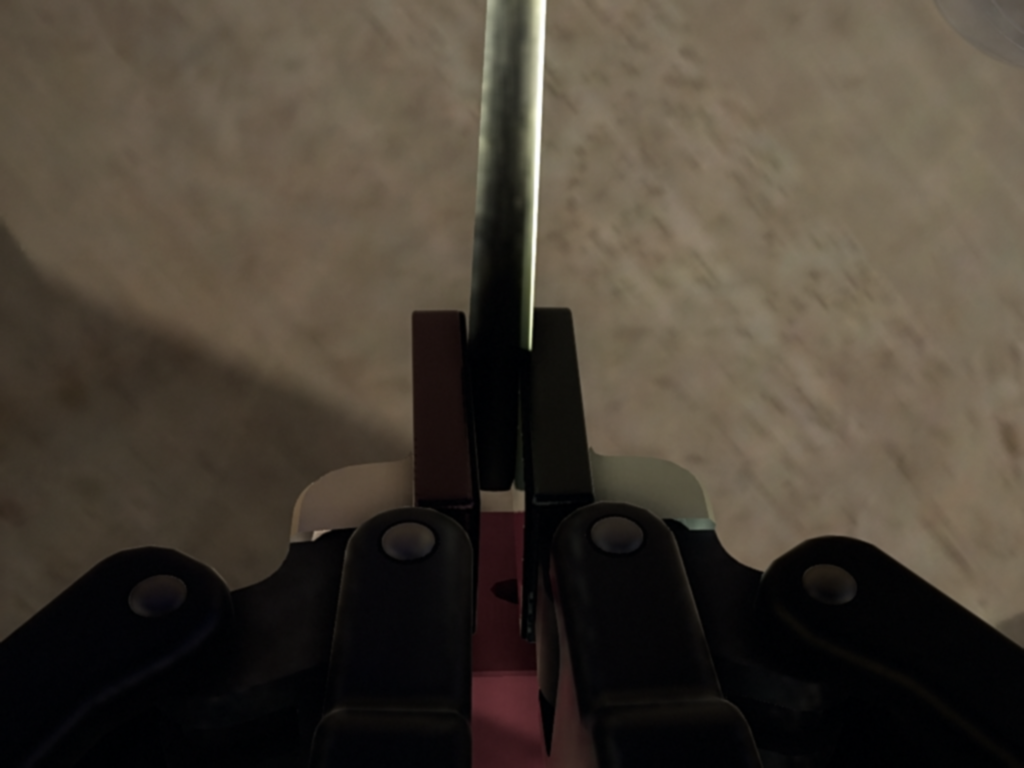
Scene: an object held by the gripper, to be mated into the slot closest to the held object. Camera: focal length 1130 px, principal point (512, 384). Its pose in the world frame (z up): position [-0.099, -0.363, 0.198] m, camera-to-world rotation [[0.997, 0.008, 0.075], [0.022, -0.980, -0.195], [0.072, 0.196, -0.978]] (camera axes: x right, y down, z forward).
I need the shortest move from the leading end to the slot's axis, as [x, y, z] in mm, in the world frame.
[6.5, 0.6, -1.9]
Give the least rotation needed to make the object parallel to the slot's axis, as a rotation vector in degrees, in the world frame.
[-6, 0, 0]
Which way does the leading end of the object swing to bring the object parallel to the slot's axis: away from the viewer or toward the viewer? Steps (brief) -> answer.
If it were straight, the object would be seen about 56° from end-on
It's seen about 50° from end-on
Its rear end leans 56 - 50 = 6° toward the viewer, so its leading end points away from the viewer
Final answer: Toward
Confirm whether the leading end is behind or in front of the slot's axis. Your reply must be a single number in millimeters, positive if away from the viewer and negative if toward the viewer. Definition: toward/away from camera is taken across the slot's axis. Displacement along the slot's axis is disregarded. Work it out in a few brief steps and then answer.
Leading end at (492, 489), slot at (535, 592)
Gap along the axis ≈ 18.1 mm
Pushed straight in, it lands at (487, 602)
Its miss has a component of 12.7 px toward the viewer
Scale that way ≈ 4.84 px/mm
Offset = 12.7 / 4.84 = 2.6 mm
Final answer: -2.6
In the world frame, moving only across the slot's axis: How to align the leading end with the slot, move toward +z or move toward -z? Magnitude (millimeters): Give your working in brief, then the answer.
Move to the right ≈ 6.2 mm, along [1.00, -0.03, 0.09]
Move away from the viewer ≈ 2.6 mm, along [0.10, 0.30, -0.95]
z: 6.2 × 0.09 + 2.6 × -0.95 = -1.9 mm
Final answer: 1.9 mm -z
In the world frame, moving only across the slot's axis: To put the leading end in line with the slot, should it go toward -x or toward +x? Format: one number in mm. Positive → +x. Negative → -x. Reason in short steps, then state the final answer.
Move to the right ≈ 6.2 mm, along [1.00, -0.03, 0.09]
Move away from the viewer ≈ 2.6 mm, along [0.10, 0.30, -0.95]
x: 6.2 × 1.0 + 2.6 × 0.1 = 6.5 mm
Final answer: 6.5
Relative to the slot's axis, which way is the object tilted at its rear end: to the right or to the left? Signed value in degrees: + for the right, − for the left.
0
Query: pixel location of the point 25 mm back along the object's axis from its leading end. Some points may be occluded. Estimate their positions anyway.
(501, 318)
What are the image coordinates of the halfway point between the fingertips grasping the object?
(493, 370)
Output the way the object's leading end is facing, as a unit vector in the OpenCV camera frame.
[-0.05, 0.82, 0.57]
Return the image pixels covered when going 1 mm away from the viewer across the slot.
4.8
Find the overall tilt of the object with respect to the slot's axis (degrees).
6
